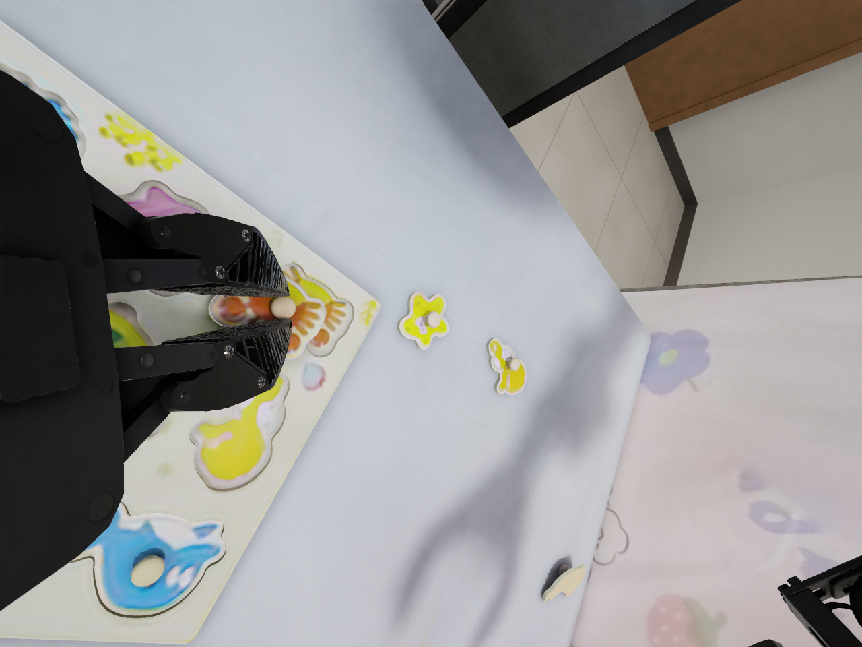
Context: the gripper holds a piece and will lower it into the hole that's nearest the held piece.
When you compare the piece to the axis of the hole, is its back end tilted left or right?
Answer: Right

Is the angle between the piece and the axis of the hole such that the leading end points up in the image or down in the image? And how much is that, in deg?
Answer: 0°

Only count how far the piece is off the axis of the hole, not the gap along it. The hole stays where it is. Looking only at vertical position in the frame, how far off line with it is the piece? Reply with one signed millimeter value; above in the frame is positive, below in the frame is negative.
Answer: +1.0 mm

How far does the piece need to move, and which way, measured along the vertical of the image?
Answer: 1.0 mm toward the bottom

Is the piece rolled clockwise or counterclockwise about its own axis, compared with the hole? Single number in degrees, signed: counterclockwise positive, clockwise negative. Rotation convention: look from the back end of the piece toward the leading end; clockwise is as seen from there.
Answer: 0
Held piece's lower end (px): [272, 310]
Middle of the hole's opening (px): [307, 312]
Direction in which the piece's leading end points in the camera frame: [-0.69, -0.02, 0.72]
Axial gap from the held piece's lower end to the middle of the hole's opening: 0.0120 m
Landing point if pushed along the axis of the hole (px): [267, 310]
